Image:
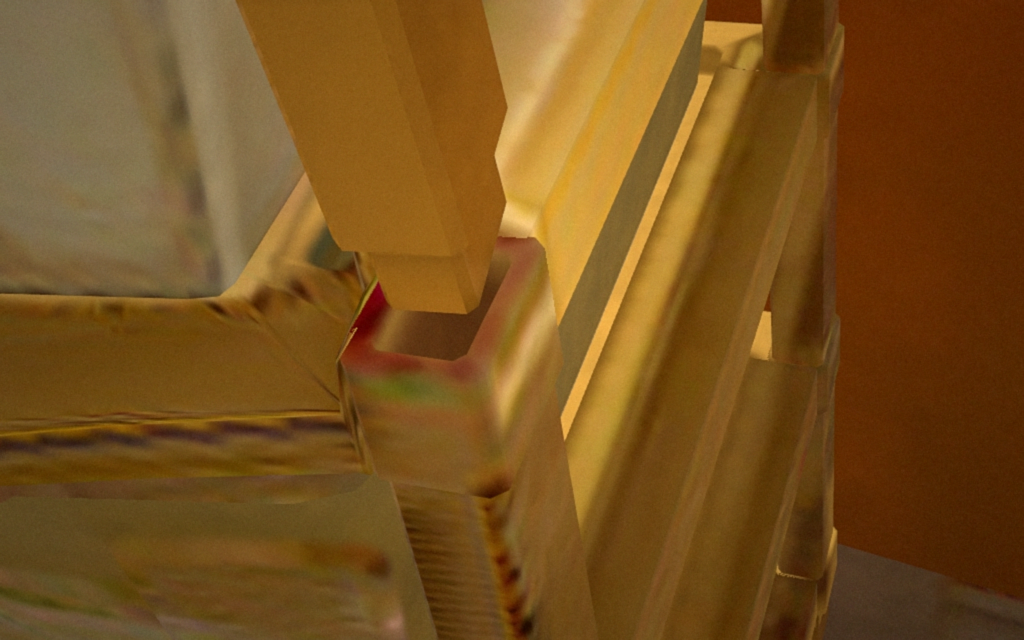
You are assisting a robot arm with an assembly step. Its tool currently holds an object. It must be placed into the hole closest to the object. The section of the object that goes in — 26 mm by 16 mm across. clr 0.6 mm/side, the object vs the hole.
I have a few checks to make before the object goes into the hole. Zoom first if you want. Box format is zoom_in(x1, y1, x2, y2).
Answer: zoom_in(220, 0, 710, 490)
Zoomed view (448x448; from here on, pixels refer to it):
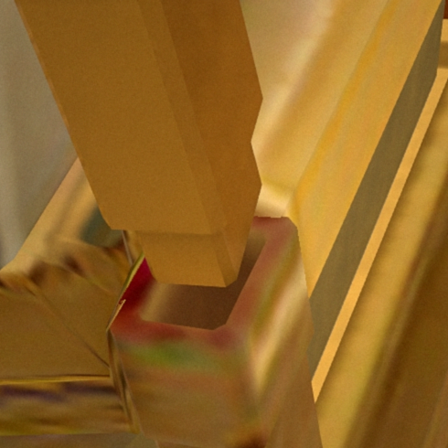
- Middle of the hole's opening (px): (204, 274)
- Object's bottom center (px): (208, 228)
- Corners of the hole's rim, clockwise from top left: (187, 221), (272, 231), (222, 332), (132, 319)
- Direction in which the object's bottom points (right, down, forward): [0.17, 0.60, 0.78]
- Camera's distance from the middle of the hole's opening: 25.1 cm
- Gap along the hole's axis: 5.0 mm
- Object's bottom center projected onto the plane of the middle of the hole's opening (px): (212, 249)
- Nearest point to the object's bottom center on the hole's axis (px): (199, 254)
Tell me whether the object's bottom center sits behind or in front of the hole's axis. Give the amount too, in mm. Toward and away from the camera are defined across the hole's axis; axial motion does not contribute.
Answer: Behind, 6.5 mm
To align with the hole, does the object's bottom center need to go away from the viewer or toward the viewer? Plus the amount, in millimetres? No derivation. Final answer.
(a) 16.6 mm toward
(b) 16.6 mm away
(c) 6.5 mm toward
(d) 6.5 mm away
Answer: c
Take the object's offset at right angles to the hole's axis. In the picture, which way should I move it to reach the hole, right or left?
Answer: left
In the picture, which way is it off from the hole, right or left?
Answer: right
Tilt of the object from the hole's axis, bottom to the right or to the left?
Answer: Right
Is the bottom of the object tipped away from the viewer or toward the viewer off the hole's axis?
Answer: Away
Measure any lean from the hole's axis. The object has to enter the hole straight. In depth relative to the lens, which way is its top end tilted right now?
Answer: Toward the lens
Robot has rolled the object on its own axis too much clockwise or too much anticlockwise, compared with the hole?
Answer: anticlockwise
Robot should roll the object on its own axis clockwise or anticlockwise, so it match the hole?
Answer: clockwise
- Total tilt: 10 degrees
